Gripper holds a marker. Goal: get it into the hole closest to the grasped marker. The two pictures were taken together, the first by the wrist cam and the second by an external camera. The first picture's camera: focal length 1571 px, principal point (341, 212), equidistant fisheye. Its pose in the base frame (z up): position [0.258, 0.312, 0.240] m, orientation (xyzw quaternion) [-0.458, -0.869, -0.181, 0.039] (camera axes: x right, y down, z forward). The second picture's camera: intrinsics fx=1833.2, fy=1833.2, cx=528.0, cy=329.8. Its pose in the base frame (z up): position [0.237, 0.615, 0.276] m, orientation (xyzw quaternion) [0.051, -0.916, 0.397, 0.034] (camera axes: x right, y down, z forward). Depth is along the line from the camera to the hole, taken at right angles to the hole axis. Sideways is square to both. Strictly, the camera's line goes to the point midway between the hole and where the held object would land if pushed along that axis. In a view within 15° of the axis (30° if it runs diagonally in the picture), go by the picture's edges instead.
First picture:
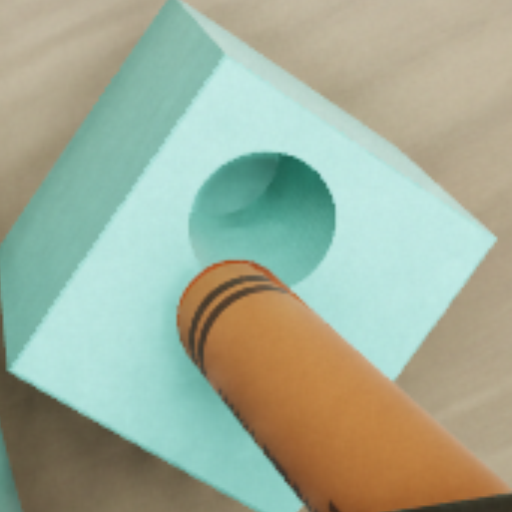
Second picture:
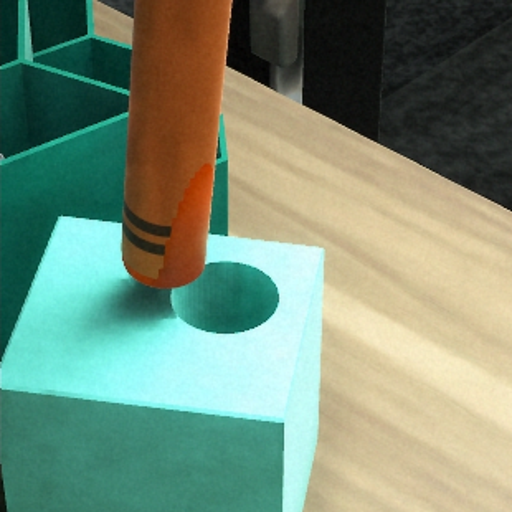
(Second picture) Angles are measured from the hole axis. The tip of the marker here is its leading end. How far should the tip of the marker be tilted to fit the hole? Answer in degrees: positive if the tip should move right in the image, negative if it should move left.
+5°
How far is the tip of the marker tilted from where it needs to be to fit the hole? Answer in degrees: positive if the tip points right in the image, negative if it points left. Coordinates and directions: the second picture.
-5°
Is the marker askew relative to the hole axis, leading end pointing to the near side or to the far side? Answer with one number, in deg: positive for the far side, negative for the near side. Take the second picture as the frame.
4
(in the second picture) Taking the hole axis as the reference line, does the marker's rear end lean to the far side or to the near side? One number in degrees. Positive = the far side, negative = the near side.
-4
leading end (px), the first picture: (231, 313)
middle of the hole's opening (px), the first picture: (263, 223)
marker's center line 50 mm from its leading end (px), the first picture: (368, 460)
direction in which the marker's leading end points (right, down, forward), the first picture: [-0.32, -0.22, 0.92]
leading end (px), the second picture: (163, 261)
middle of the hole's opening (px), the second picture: (225, 296)
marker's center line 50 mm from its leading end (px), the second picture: (181, 35)
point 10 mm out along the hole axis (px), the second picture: (224, 254)
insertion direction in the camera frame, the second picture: [-0.10, 0.72, 0.68]
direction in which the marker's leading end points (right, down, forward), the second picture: [-0.20, 0.68, 0.71]
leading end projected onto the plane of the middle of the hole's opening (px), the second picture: (165, 293)
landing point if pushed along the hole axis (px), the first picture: (221, 293)
